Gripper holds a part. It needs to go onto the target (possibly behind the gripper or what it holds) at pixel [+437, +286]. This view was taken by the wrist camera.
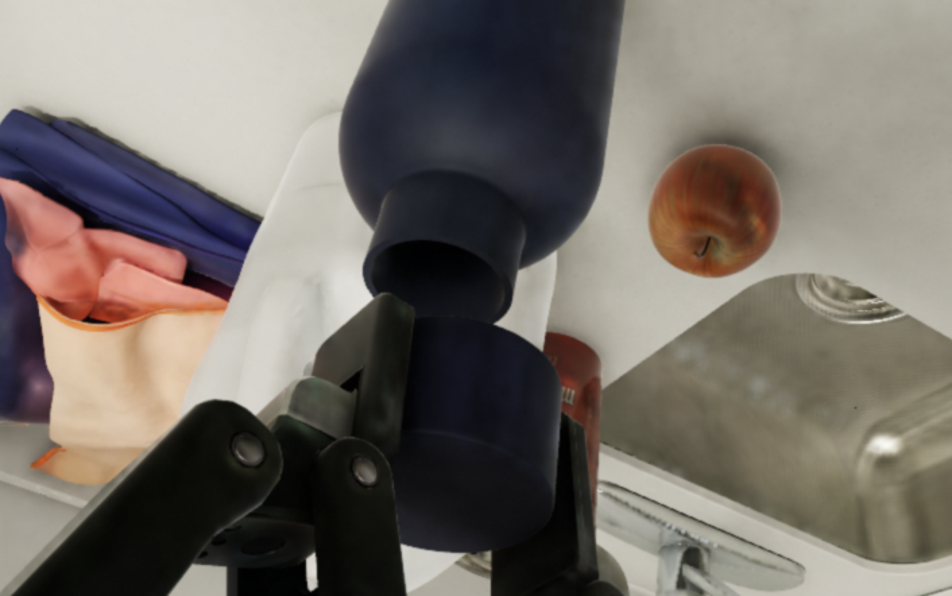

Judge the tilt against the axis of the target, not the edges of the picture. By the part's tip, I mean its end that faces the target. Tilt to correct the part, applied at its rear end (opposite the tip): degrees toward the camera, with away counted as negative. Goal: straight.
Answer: -5°
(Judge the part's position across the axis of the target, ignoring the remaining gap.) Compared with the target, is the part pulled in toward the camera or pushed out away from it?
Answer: Pulled in
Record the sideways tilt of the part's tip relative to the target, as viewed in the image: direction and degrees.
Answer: Left, 2°
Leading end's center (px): x=456, y=383
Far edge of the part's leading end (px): x=441, y=440
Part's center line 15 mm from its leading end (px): x=445, y=446
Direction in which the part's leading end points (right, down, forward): [0.10, -0.72, 0.68]
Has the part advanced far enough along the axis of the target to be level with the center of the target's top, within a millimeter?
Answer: No
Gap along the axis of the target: 0.0346 m
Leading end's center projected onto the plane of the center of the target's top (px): x=485, y=256
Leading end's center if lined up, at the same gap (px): x=404, y=410
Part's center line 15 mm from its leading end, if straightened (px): x=441, y=449
